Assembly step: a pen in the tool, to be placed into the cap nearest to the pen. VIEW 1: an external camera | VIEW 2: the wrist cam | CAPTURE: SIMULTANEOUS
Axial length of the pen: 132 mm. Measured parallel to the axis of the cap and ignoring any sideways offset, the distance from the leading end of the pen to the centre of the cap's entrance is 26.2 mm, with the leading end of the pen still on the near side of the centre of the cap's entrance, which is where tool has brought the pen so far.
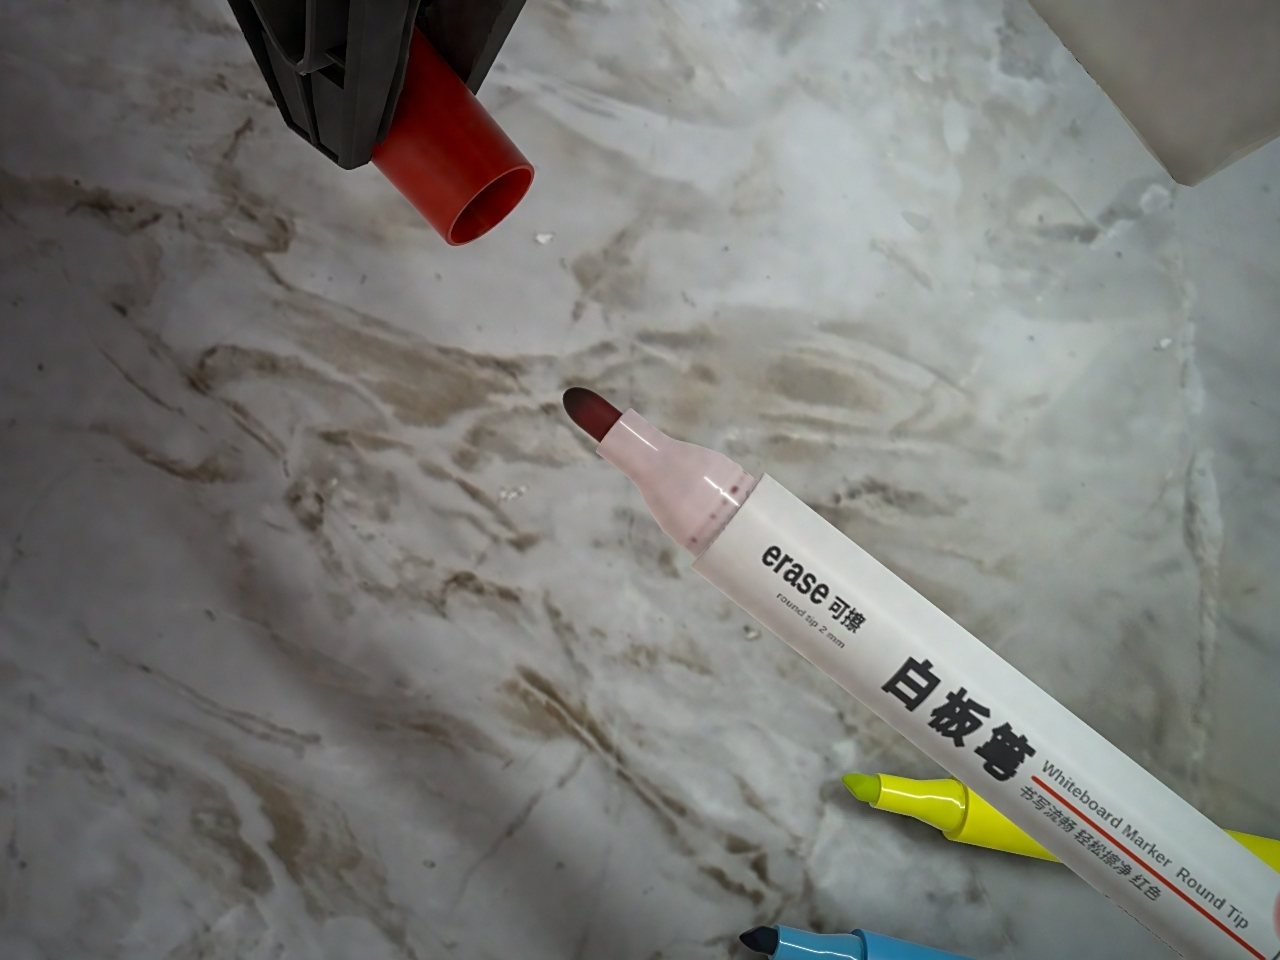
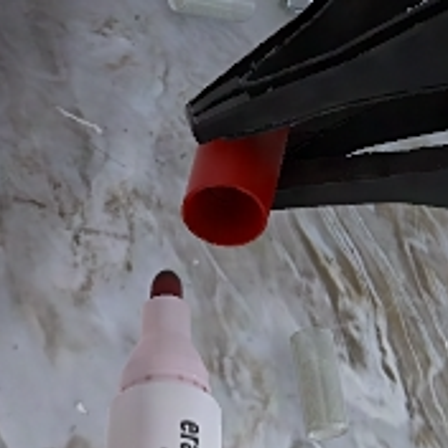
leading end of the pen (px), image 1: (564, 391)
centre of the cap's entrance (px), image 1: (491, 206)
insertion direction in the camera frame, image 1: [-0.65, -0.76, 0.04]
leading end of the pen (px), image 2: (167, 271)
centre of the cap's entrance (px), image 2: (224, 215)
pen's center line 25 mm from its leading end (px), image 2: (164, 403)
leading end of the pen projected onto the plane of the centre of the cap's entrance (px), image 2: (194, 177)
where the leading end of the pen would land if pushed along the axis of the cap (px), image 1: (434, 240)
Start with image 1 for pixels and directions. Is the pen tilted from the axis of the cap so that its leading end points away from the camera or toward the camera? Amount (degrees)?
toward, 1°
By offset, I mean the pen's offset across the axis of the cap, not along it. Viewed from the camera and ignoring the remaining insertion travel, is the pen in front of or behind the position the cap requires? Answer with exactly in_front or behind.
in_front
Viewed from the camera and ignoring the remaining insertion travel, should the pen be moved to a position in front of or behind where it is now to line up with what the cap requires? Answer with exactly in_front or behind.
behind
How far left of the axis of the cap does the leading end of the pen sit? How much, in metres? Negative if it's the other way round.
0.0087
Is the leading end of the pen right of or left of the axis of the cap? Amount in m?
left, 0.0087 m
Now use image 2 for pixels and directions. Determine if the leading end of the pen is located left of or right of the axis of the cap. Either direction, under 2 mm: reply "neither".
left
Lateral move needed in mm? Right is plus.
6.8 mm
